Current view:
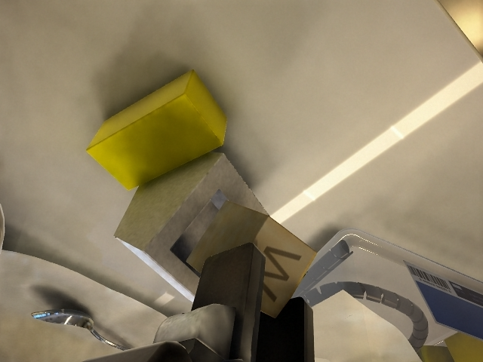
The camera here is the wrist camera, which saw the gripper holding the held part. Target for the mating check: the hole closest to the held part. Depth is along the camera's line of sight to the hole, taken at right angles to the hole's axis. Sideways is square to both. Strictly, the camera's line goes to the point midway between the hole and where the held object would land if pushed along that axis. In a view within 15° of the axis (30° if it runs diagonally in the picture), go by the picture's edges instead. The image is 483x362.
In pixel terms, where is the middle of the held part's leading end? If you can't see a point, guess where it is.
(231, 245)
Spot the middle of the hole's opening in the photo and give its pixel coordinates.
(217, 241)
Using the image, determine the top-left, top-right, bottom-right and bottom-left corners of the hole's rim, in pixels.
(218, 187), (256, 234), (216, 293), (169, 249)
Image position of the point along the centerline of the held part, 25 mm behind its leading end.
(265, 268)
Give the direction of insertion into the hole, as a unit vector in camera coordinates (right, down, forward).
[-0.66, -0.08, 0.75]
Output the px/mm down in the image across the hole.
2.2
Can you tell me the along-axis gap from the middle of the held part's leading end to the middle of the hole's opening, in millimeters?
13.2 mm
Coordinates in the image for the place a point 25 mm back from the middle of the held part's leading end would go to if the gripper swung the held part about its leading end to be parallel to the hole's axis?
(274, 260)
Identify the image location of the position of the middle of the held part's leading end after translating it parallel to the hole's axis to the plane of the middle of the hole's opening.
(212, 239)
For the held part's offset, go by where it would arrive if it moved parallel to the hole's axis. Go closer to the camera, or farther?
Farther.
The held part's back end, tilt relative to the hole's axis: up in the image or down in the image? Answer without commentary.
down
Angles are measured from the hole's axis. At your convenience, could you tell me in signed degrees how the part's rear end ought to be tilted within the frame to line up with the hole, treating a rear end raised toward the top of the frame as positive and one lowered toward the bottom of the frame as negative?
+7.9°
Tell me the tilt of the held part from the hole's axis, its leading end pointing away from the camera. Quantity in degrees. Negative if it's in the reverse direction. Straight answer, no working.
6.8
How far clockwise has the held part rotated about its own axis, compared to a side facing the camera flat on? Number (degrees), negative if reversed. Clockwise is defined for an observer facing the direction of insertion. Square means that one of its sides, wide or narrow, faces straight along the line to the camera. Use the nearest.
-0.5
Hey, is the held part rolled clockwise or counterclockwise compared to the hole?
counterclockwise
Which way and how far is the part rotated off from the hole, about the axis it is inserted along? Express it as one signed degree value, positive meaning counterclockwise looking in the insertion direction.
+11.9°
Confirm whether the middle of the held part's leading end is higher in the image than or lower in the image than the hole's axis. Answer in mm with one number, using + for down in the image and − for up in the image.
-0.3
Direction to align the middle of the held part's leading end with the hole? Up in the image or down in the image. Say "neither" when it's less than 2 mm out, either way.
neither
